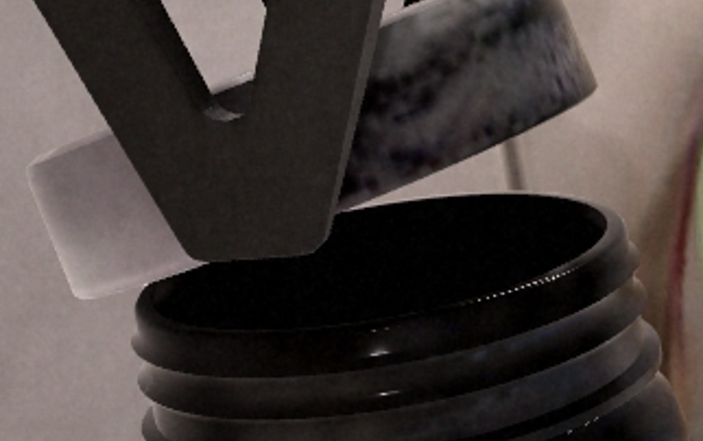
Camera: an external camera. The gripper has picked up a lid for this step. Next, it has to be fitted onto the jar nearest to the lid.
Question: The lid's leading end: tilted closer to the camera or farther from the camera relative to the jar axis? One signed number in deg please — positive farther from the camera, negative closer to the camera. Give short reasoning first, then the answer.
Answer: If it were straight, the lid would be seen about 78° from end-on
It's seen about 86° from end-on
Its back end leans 86 - 78 = 8° farther from the camera, so its leading end points closer to the camera
So: -8
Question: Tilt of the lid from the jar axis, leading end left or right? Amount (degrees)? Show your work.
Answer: Leading end at (337, 192)
10 mm back along its center line: (305, 111)
If it were straight, that would be at (322, 107)
The difference has a component of 17.9 px left
At about 8.72 px/mm, that's 17.9 / 8.72 = 2.1 mm
Its back end leans asin(2.1 / 10) = 12° that way, so its leading end points right
So: 12° right
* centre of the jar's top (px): (378, 256)
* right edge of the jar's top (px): (626, 212)
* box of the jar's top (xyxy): [132, 189, 626, 336]
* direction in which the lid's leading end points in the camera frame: [0.37, 0.93, 0.02]
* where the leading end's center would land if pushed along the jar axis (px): (349, 258)
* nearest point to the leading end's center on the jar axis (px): (366, 190)
